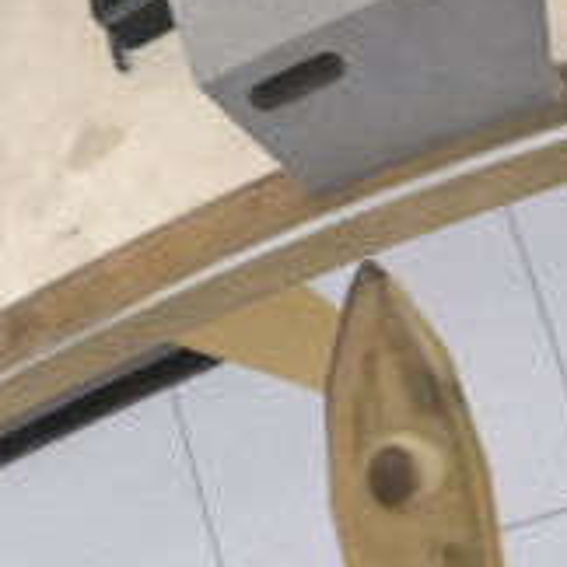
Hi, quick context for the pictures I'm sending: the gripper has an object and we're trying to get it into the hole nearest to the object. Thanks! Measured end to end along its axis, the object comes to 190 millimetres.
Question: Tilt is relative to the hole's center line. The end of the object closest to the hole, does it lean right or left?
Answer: It leans right.

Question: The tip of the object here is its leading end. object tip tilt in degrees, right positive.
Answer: 9

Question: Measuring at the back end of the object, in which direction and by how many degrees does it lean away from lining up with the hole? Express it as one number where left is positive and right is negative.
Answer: +9°

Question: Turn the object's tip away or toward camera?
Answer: toward
